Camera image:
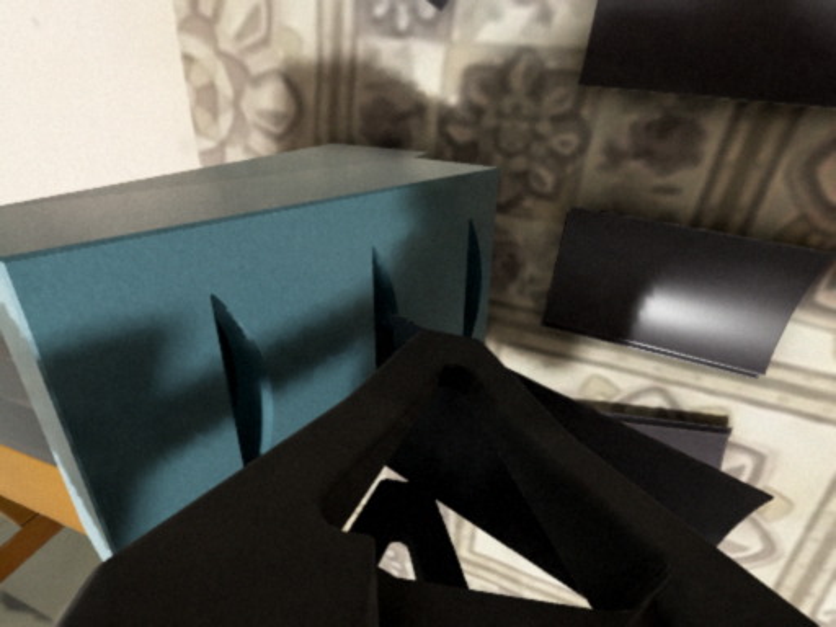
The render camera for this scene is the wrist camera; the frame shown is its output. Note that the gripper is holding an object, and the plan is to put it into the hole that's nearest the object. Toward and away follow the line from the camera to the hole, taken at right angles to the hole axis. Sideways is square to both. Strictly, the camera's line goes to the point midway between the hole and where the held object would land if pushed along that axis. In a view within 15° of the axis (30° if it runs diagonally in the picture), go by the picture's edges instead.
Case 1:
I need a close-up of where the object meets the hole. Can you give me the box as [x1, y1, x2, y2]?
[290, 200, 650, 560]
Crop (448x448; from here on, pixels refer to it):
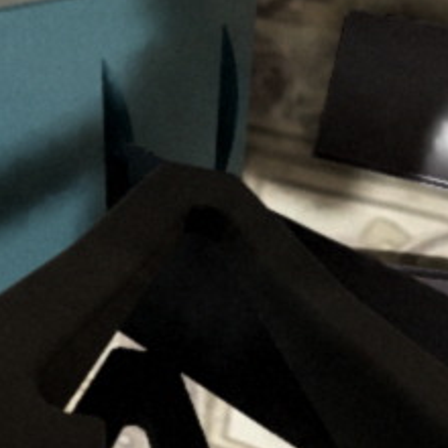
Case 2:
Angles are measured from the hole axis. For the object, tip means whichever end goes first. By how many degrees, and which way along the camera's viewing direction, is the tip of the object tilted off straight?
12° toward the camera
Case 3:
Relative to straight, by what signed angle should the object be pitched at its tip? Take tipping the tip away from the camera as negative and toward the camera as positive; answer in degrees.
-12°
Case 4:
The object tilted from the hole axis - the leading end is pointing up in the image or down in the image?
up
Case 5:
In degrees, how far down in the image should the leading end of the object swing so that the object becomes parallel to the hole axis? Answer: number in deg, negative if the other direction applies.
2
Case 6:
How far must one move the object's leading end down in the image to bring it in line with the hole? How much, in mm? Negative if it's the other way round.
-12.9
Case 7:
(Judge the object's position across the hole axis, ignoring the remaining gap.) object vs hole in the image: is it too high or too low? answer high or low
low
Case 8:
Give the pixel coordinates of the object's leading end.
[119, 230]
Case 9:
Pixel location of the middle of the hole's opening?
[120, 167]
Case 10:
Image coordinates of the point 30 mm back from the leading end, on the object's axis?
[238, 298]
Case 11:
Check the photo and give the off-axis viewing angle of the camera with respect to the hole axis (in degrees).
51°
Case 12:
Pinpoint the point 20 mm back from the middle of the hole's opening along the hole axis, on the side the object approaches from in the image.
[190, 197]
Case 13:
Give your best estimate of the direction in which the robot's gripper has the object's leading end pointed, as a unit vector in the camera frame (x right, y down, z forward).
[-0.82, -0.39, 0.42]
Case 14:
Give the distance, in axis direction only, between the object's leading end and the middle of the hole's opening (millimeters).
5.6 mm
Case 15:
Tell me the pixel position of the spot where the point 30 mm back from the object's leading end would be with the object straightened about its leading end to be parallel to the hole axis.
[231, 290]
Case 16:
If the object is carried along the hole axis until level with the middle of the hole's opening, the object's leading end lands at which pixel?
[101, 221]
